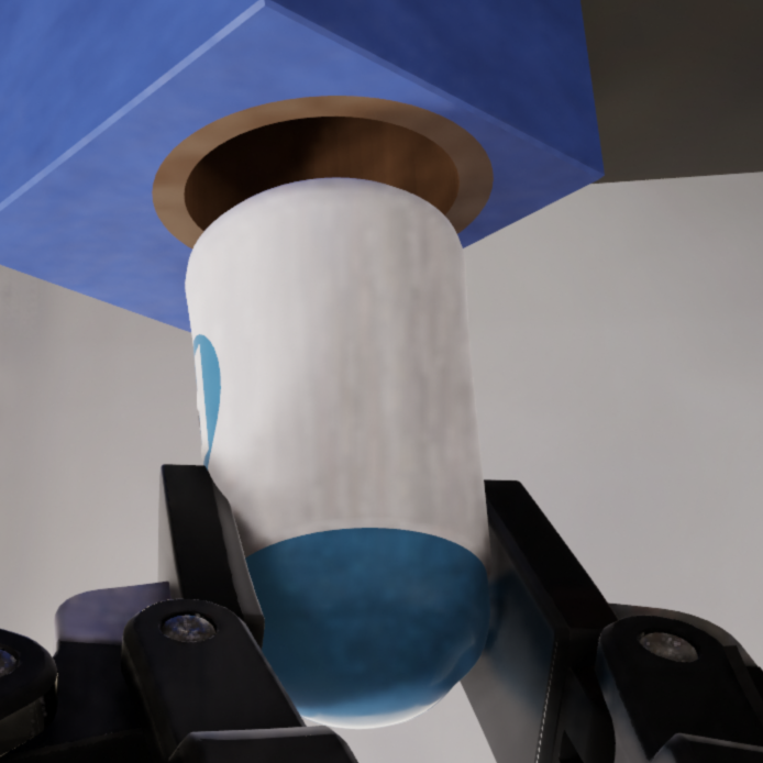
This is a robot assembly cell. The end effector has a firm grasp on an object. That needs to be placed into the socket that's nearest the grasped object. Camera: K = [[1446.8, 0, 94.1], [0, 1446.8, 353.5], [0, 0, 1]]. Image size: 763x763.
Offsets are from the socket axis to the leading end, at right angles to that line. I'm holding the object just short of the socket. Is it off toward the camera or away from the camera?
It's off toward the camera.
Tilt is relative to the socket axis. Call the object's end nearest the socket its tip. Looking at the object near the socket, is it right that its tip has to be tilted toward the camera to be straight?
Yes
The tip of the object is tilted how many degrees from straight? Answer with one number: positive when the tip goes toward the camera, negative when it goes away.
-9°
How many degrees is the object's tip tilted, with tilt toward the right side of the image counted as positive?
-2°
